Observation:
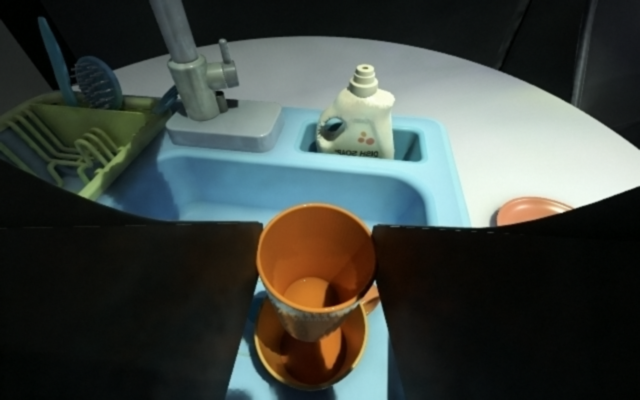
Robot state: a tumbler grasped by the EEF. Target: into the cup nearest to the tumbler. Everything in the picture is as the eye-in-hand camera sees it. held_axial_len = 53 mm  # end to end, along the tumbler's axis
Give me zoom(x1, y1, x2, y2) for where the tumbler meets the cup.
zoom(150, 150, 400, 400)
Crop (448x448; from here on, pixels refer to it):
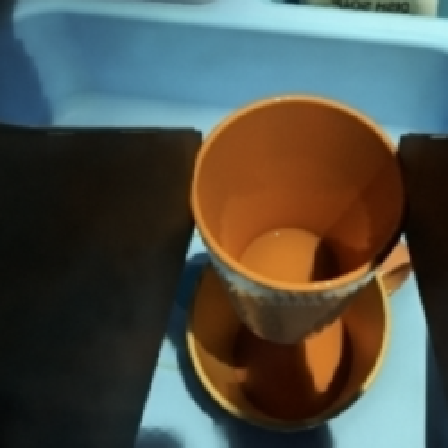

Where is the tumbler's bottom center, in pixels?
(288, 283)

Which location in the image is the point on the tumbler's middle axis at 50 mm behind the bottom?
(300, 186)

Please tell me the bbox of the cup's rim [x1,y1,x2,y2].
[192, 222, 384, 420]

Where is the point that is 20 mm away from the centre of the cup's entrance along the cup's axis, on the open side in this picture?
(285, 282)

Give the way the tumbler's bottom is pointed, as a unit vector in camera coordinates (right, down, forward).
[-0.07, 0.65, 0.76]

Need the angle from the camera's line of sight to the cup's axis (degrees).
19 deg

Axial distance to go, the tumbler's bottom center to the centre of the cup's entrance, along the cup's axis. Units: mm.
18.2 mm

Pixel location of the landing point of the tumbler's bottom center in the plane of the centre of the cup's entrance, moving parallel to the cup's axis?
(290, 308)

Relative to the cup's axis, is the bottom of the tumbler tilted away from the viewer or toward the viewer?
away

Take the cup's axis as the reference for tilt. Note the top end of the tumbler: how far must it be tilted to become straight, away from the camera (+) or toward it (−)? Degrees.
2°

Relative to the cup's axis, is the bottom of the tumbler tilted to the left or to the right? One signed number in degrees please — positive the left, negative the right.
+5

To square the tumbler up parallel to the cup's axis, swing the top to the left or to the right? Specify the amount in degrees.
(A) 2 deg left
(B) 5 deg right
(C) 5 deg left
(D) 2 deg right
C

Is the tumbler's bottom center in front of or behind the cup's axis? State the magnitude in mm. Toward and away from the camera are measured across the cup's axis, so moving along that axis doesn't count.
behind, 0.4 mm

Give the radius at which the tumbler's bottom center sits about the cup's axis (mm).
0.8 mm

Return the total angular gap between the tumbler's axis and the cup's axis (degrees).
5 deg
